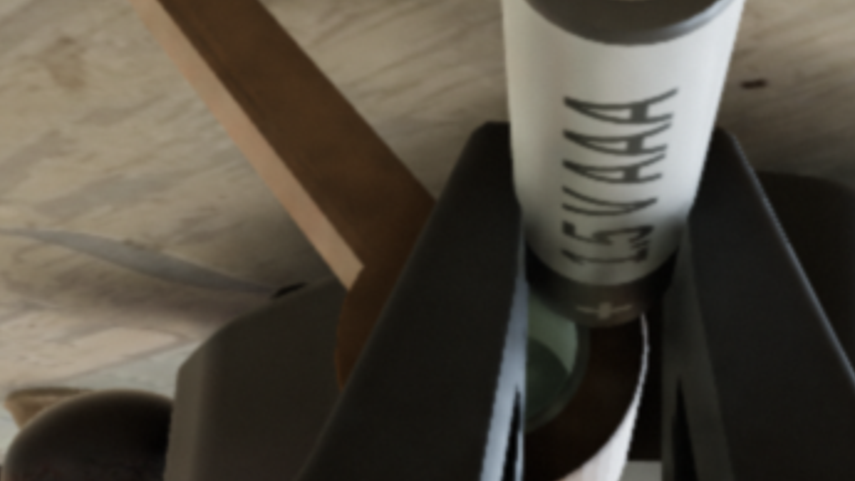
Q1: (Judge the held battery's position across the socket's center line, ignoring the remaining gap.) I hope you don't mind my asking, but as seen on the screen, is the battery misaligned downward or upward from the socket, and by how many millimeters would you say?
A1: Upward, 4 mm

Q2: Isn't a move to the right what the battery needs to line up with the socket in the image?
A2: No

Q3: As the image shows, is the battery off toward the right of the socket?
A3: Yes
